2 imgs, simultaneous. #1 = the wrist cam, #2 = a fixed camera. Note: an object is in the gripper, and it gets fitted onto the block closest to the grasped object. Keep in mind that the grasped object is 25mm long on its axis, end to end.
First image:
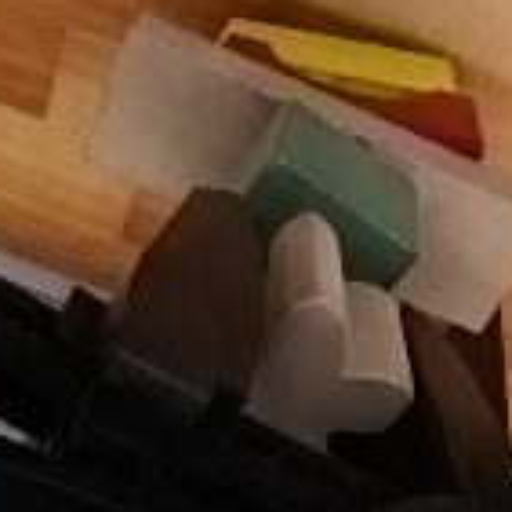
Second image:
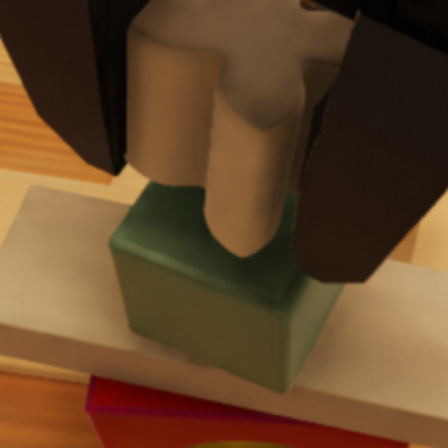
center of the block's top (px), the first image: [298, 272]
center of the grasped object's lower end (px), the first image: [295, 300]
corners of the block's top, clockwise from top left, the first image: [275, 159], [422, 258], [319, 371], [180, 284]
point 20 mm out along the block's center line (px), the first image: [284, 343]
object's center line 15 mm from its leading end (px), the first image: [298, 357]
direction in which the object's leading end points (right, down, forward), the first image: [-0.02, -0.34, 0.94]
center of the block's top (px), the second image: [240, 203]
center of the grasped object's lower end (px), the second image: [241, 165]
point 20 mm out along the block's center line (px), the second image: [234, 111]
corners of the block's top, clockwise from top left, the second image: [200, 103], [367, 169], [286, 315], [104, 239]
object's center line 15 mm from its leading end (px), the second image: [252, 89]
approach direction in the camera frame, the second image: [-0.10, 0.47, 0.87]
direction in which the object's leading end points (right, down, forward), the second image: [-0.22, 0.50, 0.84]
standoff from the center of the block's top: 8.6 mm
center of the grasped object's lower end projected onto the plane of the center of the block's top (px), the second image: [243, 202]
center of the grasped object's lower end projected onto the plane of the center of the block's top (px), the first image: [301, 272]
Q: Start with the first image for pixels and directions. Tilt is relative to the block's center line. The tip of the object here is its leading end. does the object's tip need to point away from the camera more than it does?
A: no
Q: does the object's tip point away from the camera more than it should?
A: yes
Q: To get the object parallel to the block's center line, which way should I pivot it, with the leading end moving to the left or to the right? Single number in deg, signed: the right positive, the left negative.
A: 7.2
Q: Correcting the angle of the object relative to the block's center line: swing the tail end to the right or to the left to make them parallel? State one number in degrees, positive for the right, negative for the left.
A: -7.2
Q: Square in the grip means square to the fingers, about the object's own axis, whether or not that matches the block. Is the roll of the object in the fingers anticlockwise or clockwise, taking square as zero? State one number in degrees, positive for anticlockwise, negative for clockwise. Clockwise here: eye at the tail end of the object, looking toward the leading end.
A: -18.7
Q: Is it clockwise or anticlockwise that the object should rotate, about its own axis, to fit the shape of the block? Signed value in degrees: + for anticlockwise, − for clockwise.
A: 18.8
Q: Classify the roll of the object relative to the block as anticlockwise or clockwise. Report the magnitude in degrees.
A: 18.8° clockwise
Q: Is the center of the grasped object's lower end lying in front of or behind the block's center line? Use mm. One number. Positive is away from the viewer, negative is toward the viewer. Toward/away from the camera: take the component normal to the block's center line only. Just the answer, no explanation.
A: -0.2
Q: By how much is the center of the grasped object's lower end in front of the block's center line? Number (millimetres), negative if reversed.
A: 0.2
